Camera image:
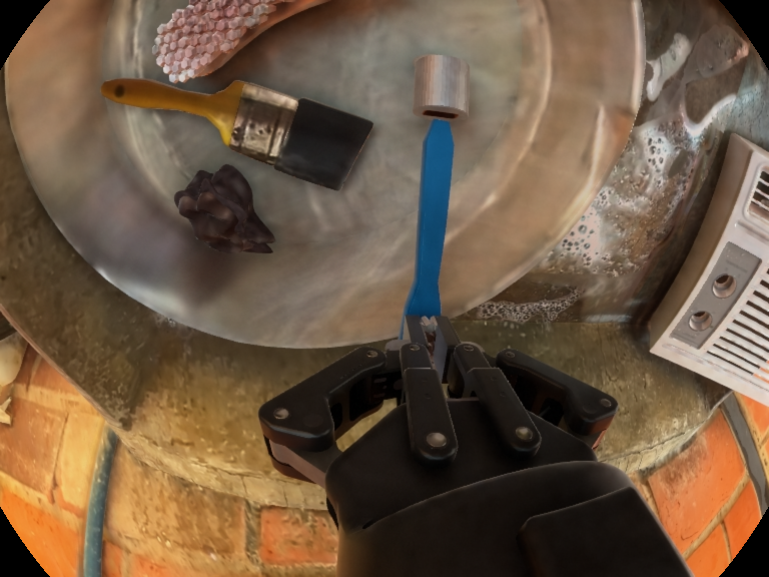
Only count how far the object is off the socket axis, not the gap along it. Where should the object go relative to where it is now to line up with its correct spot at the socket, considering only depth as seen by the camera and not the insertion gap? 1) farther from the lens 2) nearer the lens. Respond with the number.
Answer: 1
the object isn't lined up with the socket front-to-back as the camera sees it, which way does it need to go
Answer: back, away from the camera
